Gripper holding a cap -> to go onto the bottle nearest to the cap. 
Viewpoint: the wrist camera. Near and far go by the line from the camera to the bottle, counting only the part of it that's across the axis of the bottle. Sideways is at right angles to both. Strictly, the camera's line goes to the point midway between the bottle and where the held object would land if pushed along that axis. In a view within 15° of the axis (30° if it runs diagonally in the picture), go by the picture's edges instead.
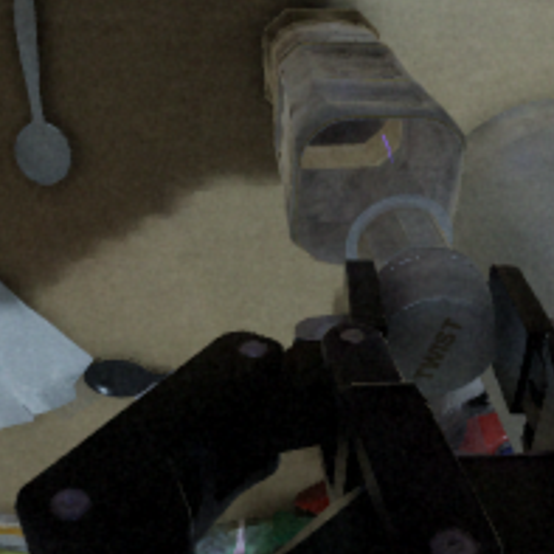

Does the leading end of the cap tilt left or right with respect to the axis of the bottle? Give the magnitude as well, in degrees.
6° right

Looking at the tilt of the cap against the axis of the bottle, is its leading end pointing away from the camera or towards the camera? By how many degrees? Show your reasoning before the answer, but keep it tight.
If it were straight, the cap would be seen about 41° from end-on
It's seen about 35° from end-on
Its tail end leans 41 - 35 = 6° towards the camera, so its leading end points away from the camera
So: 6° away

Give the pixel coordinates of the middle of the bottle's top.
(416, 284)

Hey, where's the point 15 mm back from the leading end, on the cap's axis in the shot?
(435, 334)

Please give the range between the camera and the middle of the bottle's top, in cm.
17.7 cm

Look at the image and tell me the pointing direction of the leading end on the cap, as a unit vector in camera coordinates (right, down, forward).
[0.07, -0.42, 0.91]

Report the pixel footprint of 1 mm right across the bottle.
3.7

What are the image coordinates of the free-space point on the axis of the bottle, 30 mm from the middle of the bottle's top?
(447, 358)

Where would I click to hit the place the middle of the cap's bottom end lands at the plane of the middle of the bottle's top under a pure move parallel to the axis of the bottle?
(422, 285)

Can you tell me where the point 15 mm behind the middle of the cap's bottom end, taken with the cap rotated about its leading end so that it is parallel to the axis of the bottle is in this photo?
(443, 336)

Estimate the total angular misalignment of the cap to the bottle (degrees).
9
